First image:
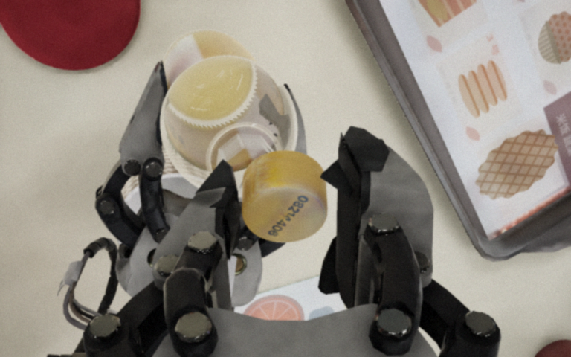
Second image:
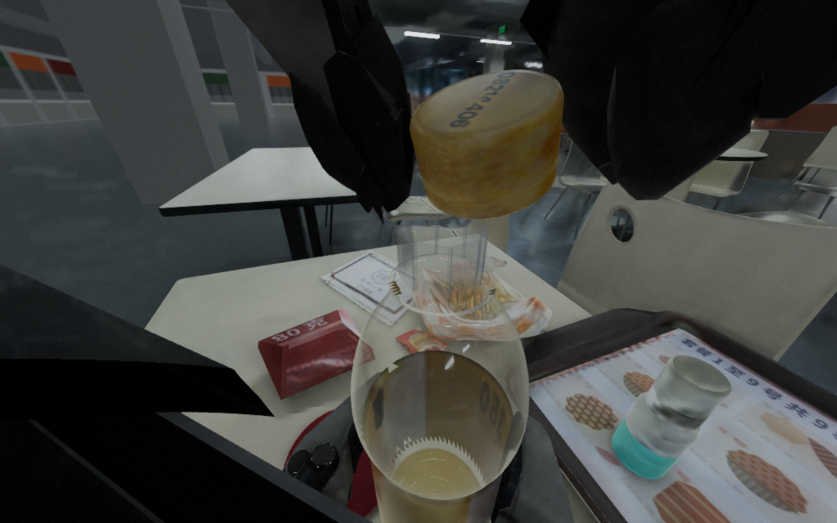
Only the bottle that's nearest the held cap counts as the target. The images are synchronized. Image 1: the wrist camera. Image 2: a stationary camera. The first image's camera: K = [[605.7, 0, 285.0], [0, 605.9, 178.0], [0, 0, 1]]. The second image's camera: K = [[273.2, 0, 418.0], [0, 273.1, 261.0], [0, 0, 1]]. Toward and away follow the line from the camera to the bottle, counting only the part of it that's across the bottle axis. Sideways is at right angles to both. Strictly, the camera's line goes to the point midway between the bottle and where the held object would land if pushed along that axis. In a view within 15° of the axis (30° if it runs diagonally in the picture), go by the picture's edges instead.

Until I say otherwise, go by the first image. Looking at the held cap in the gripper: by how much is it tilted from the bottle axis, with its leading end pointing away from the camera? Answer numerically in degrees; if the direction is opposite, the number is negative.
-15

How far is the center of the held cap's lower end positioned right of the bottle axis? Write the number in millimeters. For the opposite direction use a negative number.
9.5

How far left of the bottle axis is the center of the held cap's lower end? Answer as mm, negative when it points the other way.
-9.5

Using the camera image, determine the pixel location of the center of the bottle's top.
(251, 174)

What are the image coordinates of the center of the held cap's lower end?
(284, 180)

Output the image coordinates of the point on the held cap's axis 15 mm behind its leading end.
(284, 212)

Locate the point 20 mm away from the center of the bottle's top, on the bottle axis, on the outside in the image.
(261, 196)

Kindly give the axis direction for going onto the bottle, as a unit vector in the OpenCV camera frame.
[-0.23, -0.38, 0.90]

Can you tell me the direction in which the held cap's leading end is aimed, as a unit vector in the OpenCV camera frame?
[-0.01, -0.69, 0.72]

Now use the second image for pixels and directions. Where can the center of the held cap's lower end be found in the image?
(486, 177)

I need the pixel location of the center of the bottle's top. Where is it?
(442, 228)

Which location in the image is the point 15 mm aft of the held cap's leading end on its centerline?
(480, 111)

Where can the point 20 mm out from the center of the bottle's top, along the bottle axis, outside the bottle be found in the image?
(446, 143)

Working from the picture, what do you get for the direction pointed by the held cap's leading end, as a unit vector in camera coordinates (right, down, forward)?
[0.26, 0.63, 0.73]

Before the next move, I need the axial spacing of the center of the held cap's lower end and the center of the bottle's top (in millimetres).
12.6 mm

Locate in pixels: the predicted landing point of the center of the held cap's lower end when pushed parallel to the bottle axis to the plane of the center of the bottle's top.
(480, 227)

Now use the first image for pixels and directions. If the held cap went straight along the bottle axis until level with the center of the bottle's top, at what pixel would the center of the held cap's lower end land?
(276, 167)
